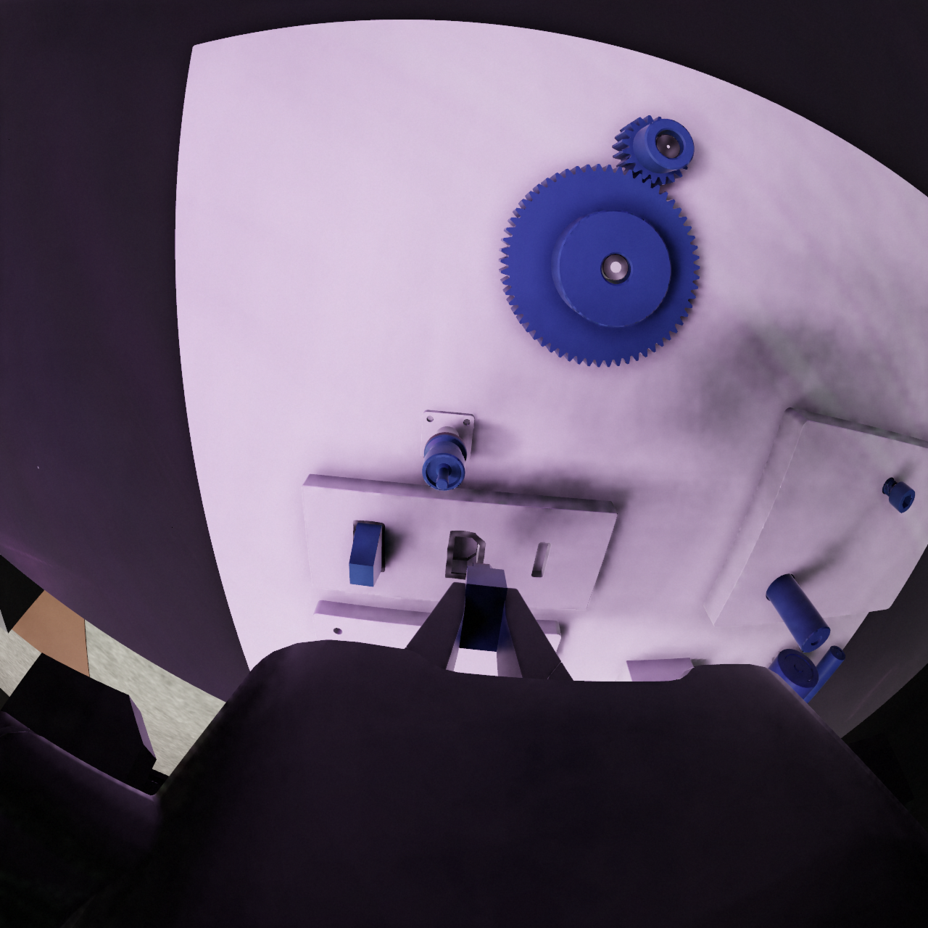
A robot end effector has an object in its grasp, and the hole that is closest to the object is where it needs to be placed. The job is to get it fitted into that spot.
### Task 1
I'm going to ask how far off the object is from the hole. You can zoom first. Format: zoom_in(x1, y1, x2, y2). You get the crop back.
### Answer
zoom_in(370, 460, 610, 700)
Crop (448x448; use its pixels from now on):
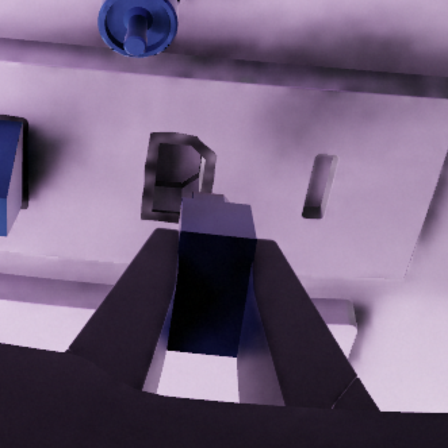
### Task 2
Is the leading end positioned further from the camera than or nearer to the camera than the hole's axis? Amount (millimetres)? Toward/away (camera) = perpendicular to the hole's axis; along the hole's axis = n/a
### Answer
Nearer, 2 mm
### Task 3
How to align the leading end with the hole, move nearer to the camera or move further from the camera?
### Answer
Further
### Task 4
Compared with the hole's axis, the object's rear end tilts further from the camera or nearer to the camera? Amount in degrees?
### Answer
Nearer, 21.0°
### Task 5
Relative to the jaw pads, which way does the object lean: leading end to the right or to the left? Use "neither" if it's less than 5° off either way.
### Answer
neither
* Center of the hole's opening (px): (178, 180)
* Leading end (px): (208, 235)
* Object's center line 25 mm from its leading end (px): (209, 292)
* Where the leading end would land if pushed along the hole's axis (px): (206, 173)
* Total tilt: 21.0°
